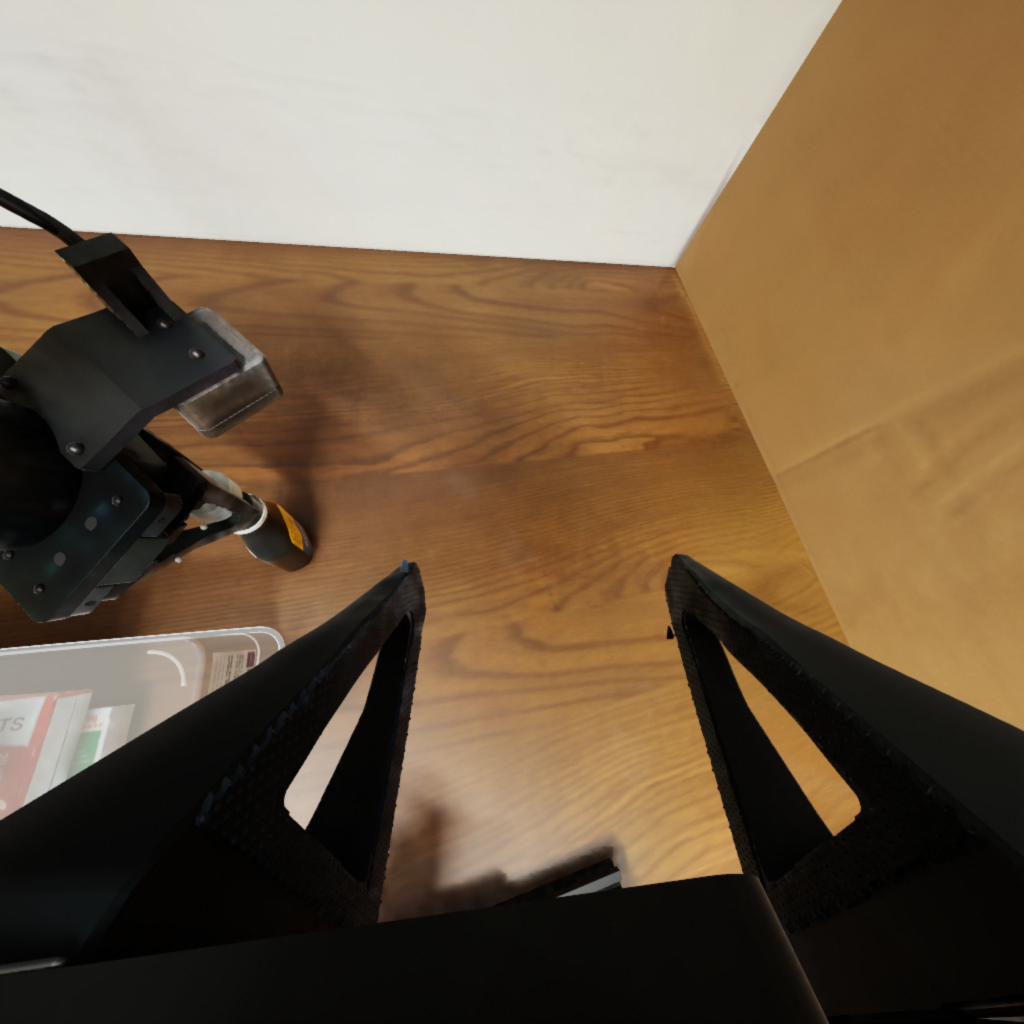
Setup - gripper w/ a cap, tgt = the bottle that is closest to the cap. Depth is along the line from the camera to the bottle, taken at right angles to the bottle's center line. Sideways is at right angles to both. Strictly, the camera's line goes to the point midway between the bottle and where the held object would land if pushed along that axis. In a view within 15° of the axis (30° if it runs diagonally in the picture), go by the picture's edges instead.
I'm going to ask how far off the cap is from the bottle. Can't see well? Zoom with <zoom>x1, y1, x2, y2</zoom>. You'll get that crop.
<zoom>160, 450, 280, 570</zoom>
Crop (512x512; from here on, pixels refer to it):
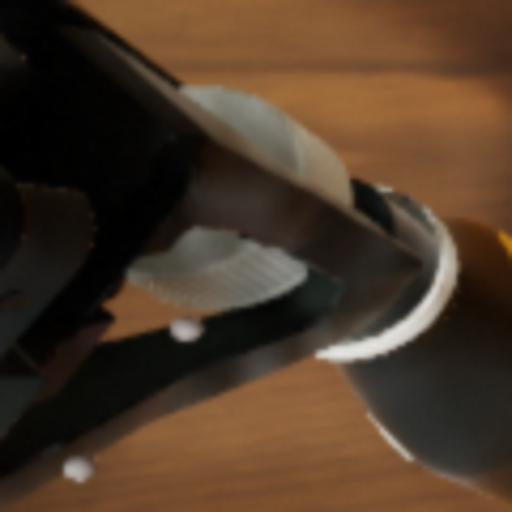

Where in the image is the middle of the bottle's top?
(306, 240)

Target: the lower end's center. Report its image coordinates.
(236, 214)

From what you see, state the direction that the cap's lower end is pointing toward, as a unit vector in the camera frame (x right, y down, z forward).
[-0.19, 0.34, 0.92]

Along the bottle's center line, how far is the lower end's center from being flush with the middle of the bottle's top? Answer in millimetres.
17.2 mm

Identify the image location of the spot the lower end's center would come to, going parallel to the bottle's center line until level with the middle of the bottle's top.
(297, 253)
